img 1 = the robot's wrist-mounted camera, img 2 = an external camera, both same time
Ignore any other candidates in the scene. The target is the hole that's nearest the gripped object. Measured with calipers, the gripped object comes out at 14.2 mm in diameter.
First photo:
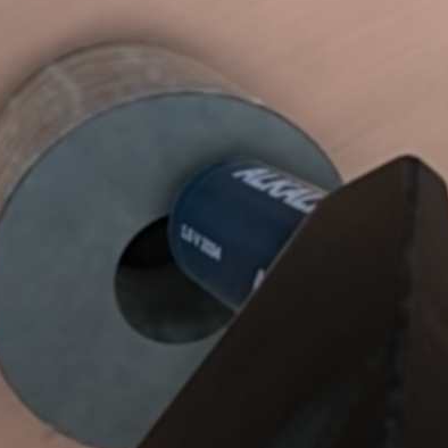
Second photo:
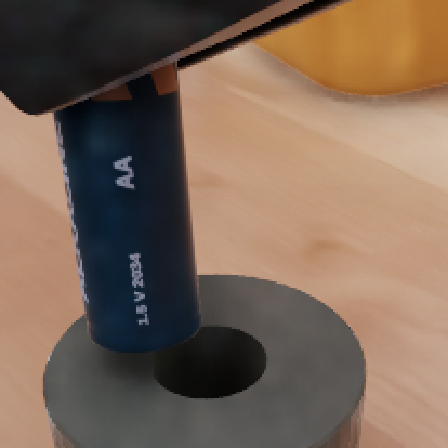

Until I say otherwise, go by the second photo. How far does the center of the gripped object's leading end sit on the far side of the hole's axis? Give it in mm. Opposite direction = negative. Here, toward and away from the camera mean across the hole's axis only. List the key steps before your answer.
The second photo: leading end at [146, 330], hole at [209, 360]
The first photo: leading end at [229, 220], hole at [184, 278]
Let g be the gap along the axis, d the offset away from the second photo's camera, and s the offset to the right in the second photo
s ≈ -7.6 mm
In the second photo it looks 4.4 mm out along the axis: 0.77 g + 0.64 d + 0.03 s = 4.4
In the first photo it looks 7.0 mm across the axis (right is positive): 0.8 d - 0.6 s = 7.0
Solving: g = 3.5 mm, d = 3.1 mm
Answer: 3.1
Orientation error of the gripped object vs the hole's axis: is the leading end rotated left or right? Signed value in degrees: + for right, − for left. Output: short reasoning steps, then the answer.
Leading end at [146, 330]
20 mm back along its center line: [127, 178]
If it were straight, that would be at [130, 192]
The difference has a component of 3.6 px left
At about 8.89 px/mm, that's 3.6 / 8.89 = 0.4 mm
Its tail end leans asin(0.4 / 20) = 1° that way, so its leading end points right
Answer: 1
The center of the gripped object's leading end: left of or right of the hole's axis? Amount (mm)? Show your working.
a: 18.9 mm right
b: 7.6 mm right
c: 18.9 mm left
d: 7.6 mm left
Leading end at [146, 330], hole at [209, 360]
Gap along the axis ≈ 3.5 mm
Pushed straight in, it lands at [148, 351]
Its miss has a component of 59.8 px left
Scale that way ≈ 7.82 px/mm
Offset = 59.8 / 7.82 = 7.6 mm
Answer: d
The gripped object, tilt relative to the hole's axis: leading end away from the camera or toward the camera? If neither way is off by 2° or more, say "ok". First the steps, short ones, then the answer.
Leading end at [146, 330]
20 mm back along its center line: [127, 178]
If it were straight, that would be at [130, 192]
The difference has a component of 17.5 px away from the camera
At about 4.07 px/mm, that's 17.5 / 4.07 = 4.3 mm
Its tail end leans asin(4.3 / 20) = 12° that way, so its leading end points toward the camera
Answer: Toward
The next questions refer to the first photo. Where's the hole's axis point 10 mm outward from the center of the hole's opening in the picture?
[201, 308]
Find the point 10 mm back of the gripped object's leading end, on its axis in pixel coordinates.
[271, 245]
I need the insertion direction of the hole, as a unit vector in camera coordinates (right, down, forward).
[-0.38, -0.10, 0.92]
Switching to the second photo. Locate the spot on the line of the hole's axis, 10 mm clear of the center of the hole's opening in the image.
[205, 298]
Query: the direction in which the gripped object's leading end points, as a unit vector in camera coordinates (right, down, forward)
[0.00, 0.90, 0.44]
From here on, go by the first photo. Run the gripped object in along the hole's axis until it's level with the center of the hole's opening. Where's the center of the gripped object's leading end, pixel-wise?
[222, 212]
